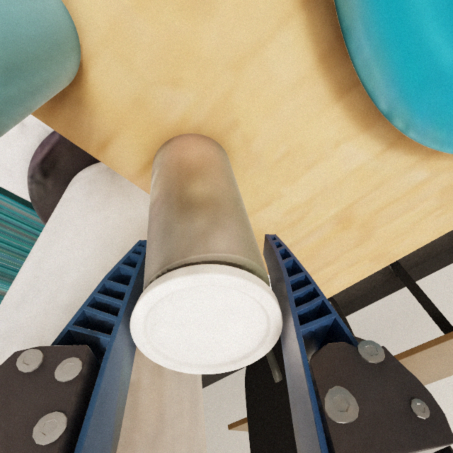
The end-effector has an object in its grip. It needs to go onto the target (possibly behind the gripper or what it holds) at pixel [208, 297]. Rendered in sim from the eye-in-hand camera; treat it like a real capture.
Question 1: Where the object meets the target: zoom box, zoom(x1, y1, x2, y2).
zoom(90, 160, 310, 380)
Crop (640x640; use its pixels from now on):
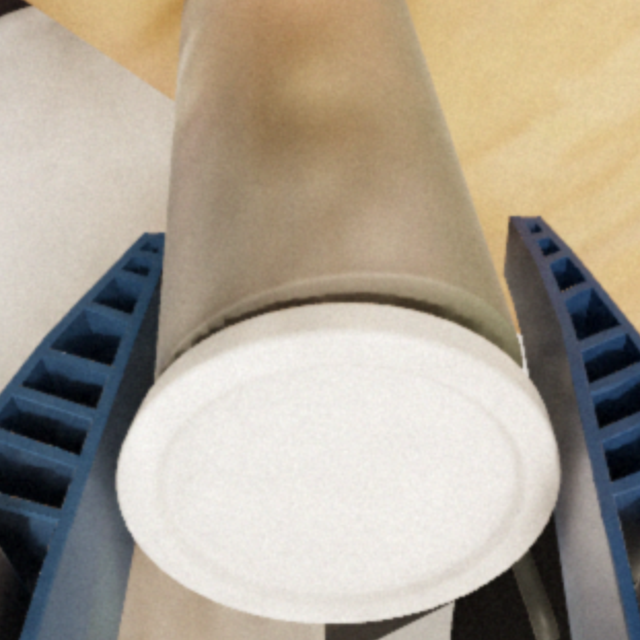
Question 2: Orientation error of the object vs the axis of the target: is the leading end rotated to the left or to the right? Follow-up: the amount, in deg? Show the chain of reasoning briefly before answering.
Leading end at [343, 460]
10 mm back along its center line: [341, 550]
If it were straight, that would be at [355, 559]
The difference has a component of 12.5 px to the left
At about 11.08 px/mm, that's 12.5 / 11.08 = 1.1 mm
Its tail end leans asin(1.1 / 10) = 6° that way, so its leading end points to the right
Answer: Right, 6°
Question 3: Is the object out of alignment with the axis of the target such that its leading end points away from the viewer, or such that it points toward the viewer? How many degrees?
Away, 10°
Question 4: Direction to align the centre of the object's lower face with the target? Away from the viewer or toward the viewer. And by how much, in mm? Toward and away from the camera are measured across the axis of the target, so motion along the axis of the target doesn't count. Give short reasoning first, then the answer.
Leading end at [343, 460], target at [345, 400]
Gap along the axis ≈ 5.6 mm
Pushed straight on, it lands at [337, 412]
Its miss has a component of 10.9 px away from the viewer
Scale that way ≈ 5.34 px/mm
Offset = 10.9 / 5.34 = 2.0 mm
Answer: Toward, 2.0 mm
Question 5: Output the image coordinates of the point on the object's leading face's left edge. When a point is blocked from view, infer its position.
[134, 474]
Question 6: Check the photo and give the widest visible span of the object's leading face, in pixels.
420 px
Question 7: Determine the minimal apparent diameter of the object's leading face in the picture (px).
283 px
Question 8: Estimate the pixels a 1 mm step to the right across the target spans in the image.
9.6
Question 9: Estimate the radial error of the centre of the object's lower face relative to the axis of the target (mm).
2.3 mm
